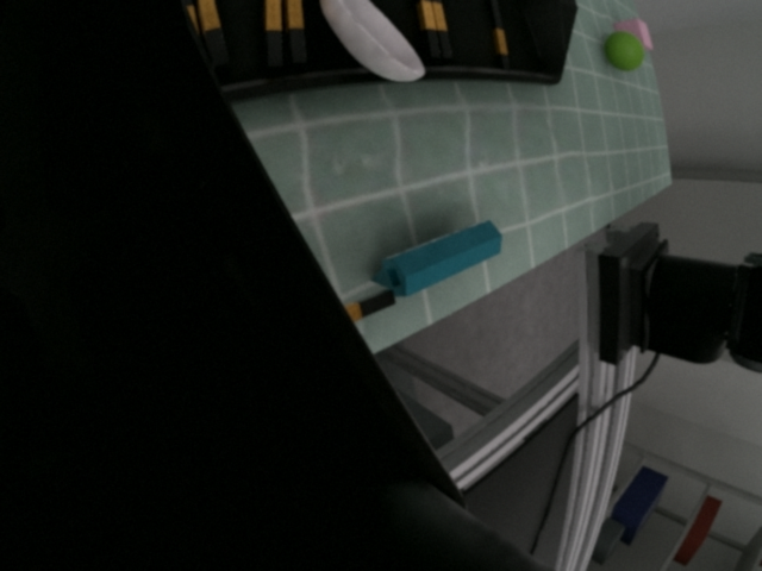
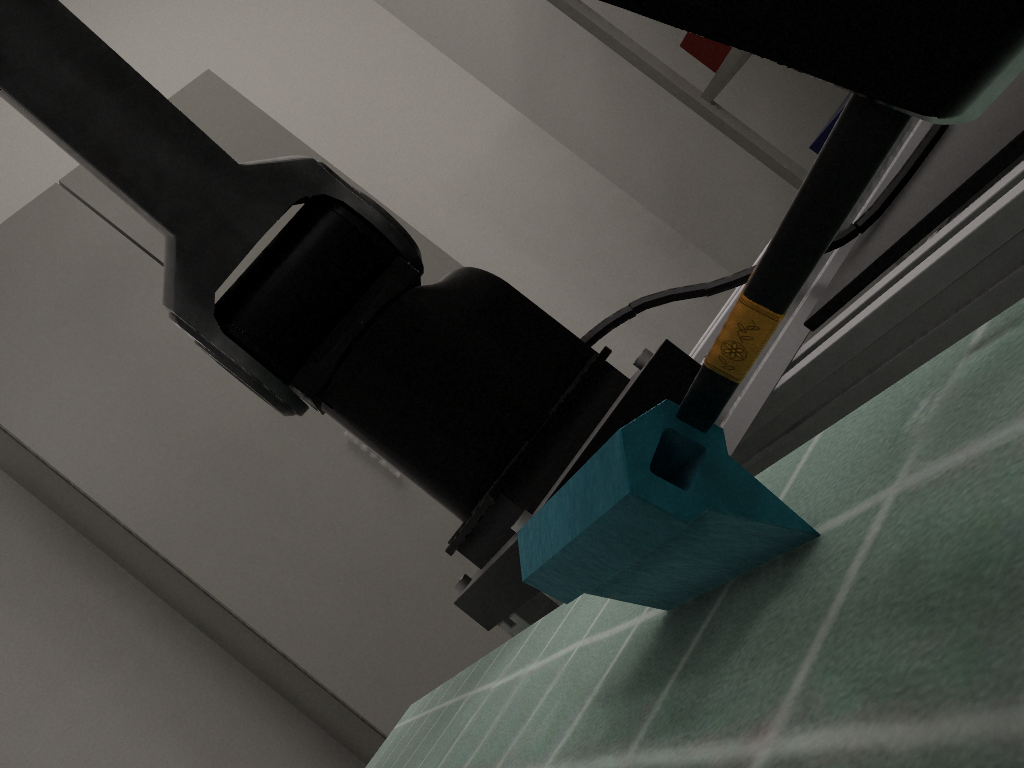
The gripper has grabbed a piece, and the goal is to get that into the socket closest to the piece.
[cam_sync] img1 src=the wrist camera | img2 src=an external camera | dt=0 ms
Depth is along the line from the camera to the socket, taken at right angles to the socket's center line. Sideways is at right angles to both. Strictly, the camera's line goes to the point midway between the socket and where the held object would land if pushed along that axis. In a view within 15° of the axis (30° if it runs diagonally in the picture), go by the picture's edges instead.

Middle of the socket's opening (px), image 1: (394, 278)
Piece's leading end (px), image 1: (391, 296)
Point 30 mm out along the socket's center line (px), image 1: (329, 305)
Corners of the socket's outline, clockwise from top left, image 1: (386, 269), (395, 268), (401, 287), (393, 287)
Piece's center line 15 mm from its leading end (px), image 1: (362, 308)
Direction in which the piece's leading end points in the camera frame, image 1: [0.76, -0.28, 0.59]
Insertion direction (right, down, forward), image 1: [0.83, -0.36, 0.43]
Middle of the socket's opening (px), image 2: (678, 459)
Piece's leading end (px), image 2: (698, 410)
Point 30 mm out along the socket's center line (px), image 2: (778, 377)
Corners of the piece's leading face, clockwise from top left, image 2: (691, 385), (724, 403), (706, 437), (672, 418)
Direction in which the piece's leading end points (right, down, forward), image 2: [-0.07, 0.42, 0.90]
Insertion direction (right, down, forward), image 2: [-0.26, 0.40, 0.88]
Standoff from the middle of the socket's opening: 4.4 mm
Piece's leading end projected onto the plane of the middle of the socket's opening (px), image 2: (686, 421)
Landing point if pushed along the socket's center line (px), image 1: (400, 292)
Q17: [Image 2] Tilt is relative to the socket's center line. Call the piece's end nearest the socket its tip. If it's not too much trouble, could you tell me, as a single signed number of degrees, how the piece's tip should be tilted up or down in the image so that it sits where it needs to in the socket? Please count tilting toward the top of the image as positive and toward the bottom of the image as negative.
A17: +8°
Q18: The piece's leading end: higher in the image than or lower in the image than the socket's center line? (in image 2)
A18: Higher
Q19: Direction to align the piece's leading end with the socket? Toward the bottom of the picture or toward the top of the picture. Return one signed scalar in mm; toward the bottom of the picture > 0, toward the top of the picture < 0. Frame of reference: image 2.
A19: 3.5
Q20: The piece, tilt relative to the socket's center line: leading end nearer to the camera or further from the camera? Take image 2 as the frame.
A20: Further
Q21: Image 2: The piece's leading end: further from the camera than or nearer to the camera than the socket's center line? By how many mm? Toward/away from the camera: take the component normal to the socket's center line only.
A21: 5.4 mm further
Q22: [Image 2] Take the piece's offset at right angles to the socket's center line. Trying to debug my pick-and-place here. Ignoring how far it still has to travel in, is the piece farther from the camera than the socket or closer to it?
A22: Farther
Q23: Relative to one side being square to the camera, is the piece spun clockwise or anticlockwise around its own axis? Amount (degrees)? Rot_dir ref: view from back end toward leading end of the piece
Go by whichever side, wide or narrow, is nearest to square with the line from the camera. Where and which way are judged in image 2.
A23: 2 degrees anticlockwise
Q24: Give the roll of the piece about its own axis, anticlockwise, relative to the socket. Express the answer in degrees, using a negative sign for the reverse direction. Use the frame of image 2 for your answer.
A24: -6
